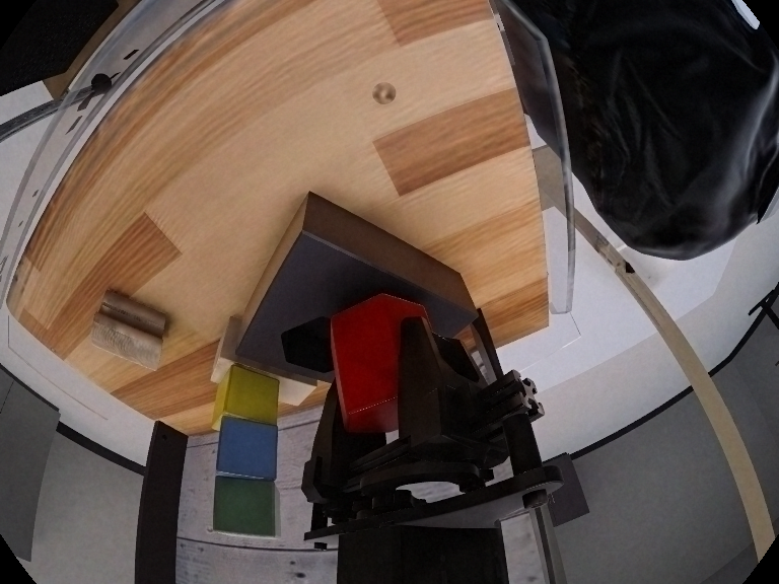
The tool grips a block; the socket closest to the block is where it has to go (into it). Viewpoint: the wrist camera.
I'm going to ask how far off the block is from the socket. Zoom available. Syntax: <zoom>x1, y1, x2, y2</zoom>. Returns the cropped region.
<zoom>190, 180, 500, 490</zoom>
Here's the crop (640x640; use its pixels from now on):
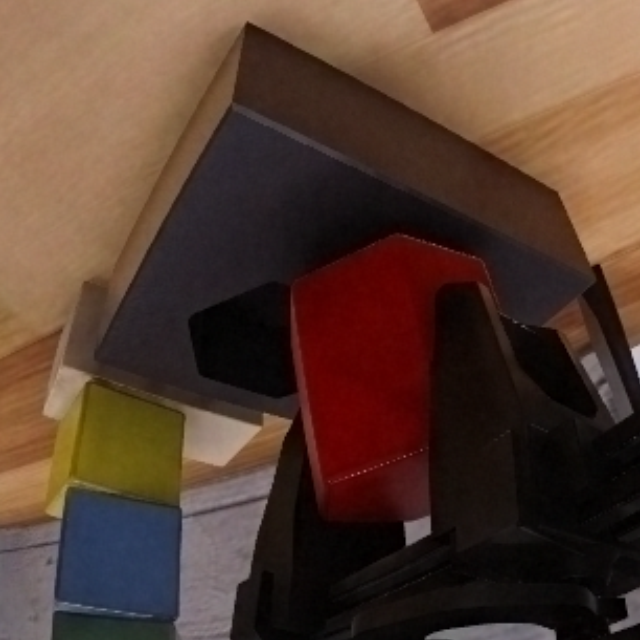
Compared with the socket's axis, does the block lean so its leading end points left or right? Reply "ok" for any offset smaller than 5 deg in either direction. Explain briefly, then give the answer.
Leading end at [383, 302]
30 mm back along its center line: [421, 437]
If it were straight, that would be at [402, 432]
The difference has a component of 20.3 px right
At about 5.67 px/mm, that's 20.3 / 5.67 = 3.6 mm
Its back end leans asin(3.6 / 30) = 7° that way, so its leading end points left
Answer: Left
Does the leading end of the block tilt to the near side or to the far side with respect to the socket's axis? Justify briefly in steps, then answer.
Leading end at [383, 302]
30 mm back along its center line: [421, 437]
If it were straight, that would be at [402, 432]
The difference has a component of 8.4 px to the far side
At about 2.79 px/mm, that's 8.4 / 2.79 = 3.0 mm
Its back end leans asin(3.0 / 30) = 6° that way, so its leading end points to the near side
Answer: Near side
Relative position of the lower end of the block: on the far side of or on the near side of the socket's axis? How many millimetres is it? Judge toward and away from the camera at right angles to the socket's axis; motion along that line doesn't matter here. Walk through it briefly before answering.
Leading end at [383, 302], socket at [276, 346]
Gap along the axis ≈ 6.9 mm
Pushed straight in, it lands at [380, 277]
Its miss has a component of 64.2 px to the near side
Scale that way ≈ 2.93 px/mm
Offset = 64.2 / 2.93 = 21.9 mm
Answer: Near side, 21.9 mm
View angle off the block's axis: 56 deg
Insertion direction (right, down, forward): [-0.13, -0.68, 0.72]
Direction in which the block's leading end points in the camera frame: [-0.24, -0.74, 0.63]
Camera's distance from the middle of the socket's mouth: 15.3 cm
